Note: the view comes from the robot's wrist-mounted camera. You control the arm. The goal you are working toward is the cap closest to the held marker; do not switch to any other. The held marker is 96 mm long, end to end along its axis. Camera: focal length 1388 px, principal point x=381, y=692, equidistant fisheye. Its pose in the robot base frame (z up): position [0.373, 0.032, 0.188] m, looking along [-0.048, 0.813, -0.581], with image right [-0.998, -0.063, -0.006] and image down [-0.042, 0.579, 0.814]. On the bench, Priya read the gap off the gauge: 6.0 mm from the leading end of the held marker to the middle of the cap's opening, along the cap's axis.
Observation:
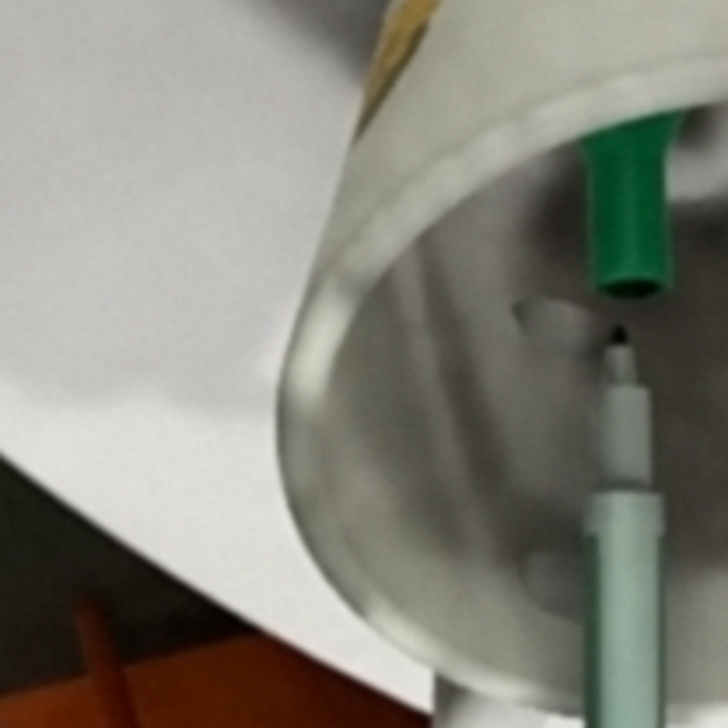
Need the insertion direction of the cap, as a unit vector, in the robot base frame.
[0.04, -0.53, -0.84]
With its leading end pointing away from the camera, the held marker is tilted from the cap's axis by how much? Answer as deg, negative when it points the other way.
-4
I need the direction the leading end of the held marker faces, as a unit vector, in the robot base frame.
[0.05, -0.60, -0.80]
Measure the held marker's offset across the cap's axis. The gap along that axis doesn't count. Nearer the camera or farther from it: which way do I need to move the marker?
Farther from it.
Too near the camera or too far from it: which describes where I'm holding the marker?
Too near the camera.
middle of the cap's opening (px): x=632, y=288
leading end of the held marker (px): x=618, y=324
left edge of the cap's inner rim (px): x=603, y=289
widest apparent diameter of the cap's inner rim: 56 px
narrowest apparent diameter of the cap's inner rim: 19 px
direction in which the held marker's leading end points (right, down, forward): [0.00, -1.00, -0.03]
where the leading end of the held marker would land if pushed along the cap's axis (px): x=616, y=279
